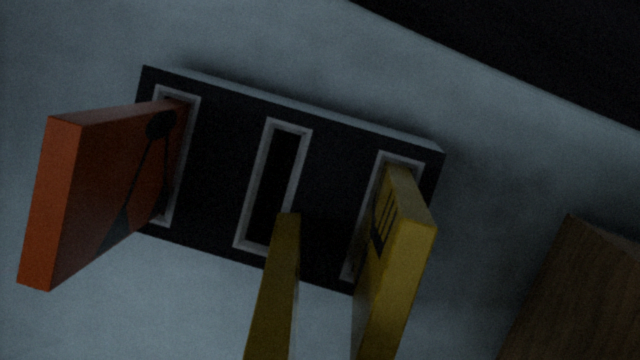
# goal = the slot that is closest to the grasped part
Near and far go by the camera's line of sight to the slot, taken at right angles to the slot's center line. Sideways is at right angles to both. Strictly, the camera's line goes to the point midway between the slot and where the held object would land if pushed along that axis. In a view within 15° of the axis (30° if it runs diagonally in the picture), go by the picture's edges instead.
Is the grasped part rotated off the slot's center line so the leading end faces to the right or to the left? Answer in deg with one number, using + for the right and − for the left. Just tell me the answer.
-5
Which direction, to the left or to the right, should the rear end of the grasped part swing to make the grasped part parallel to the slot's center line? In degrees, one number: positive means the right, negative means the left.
-5
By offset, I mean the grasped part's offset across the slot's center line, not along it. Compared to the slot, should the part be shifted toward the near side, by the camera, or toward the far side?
Toward the near side, 18 mm.
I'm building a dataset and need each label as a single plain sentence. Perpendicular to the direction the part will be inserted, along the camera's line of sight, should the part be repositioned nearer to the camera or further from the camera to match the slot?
It should be repositioned nearer to the camera.
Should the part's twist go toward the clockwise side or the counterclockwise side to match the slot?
clockwise
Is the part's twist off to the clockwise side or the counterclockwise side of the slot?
counterclockwise
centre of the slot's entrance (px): (271, 189)
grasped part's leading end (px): (288, 267)
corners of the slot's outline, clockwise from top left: (270, 124), (305, 134), (272, 252), (239, 243)
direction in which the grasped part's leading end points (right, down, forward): [-0.01, -0.20, 0.98]
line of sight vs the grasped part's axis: 20°
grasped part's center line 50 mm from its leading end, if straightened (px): (259, 342)
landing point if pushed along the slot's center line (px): (288, 264)
